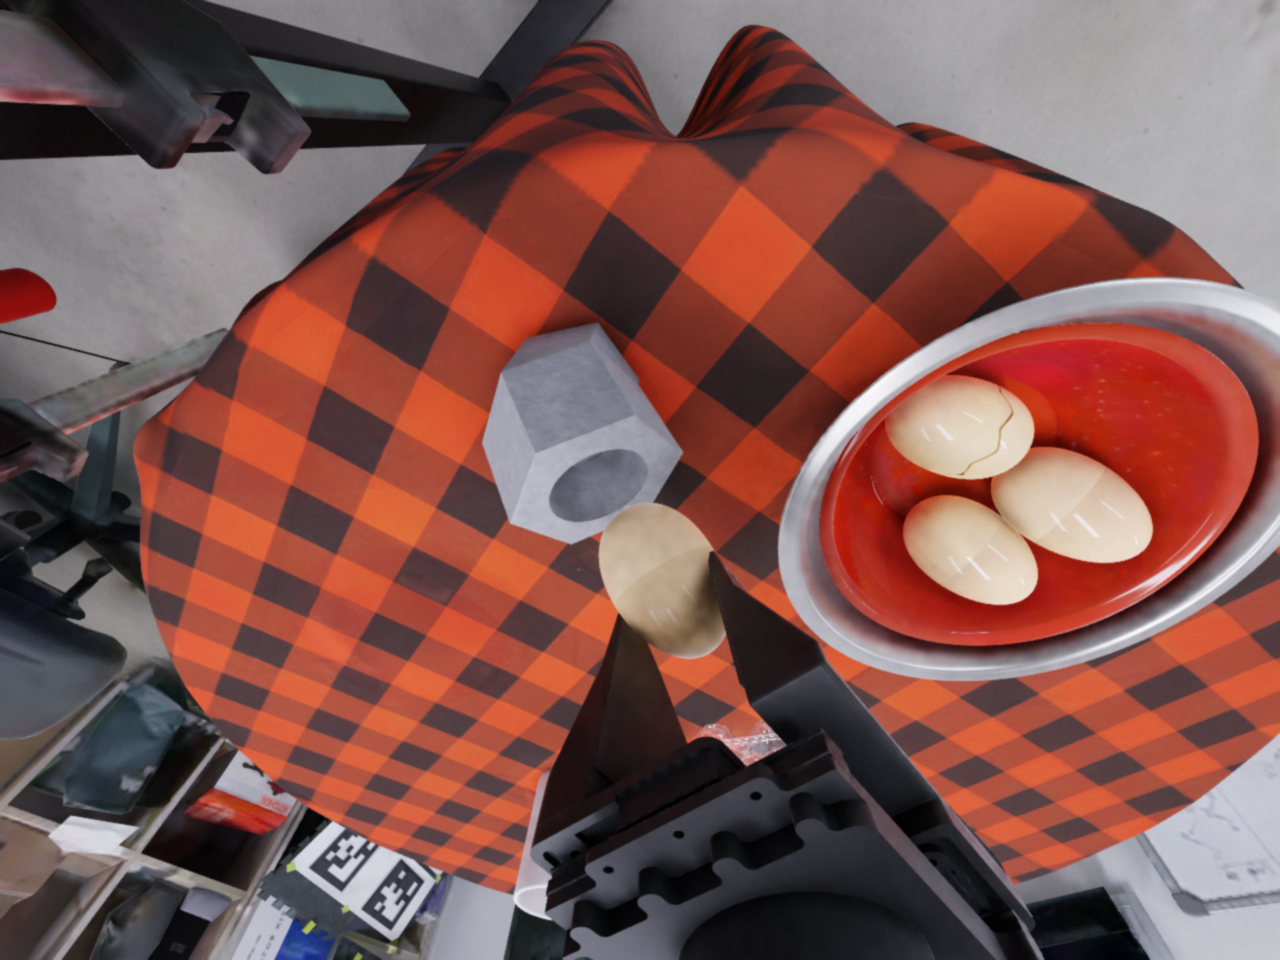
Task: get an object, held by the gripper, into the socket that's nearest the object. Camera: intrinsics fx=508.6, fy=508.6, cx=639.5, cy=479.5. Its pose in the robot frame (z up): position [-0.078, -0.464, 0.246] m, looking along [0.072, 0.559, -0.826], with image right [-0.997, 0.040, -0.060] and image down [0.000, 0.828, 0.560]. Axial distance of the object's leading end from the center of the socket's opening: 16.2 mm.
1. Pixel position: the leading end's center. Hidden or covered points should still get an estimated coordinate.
(623, 512)
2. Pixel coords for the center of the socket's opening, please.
(600, 487)
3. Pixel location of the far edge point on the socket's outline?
(613, 512)
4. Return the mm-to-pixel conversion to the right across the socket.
2.3
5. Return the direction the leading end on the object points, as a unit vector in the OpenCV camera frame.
[-0.51, -0.79, 0.34]
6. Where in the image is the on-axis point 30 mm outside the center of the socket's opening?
(627, 542)
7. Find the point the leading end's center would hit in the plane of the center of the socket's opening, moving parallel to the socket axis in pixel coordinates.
(608, 483)
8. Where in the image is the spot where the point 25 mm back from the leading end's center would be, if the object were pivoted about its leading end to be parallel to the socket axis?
(648, 560)
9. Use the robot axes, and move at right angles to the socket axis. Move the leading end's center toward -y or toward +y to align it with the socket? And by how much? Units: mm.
1.0 mm +y
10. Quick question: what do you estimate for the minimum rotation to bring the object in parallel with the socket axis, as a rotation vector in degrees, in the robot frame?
[11, 8, 3]
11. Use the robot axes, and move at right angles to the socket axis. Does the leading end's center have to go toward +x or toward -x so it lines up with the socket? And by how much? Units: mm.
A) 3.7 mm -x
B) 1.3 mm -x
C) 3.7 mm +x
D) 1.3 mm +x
C
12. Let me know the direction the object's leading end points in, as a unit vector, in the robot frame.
[0.54, -0.48, -0.69]
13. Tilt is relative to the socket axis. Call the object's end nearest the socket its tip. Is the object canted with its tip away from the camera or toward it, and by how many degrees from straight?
Tip toward the camera, 14°
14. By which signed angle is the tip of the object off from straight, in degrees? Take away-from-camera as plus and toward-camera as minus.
-14°
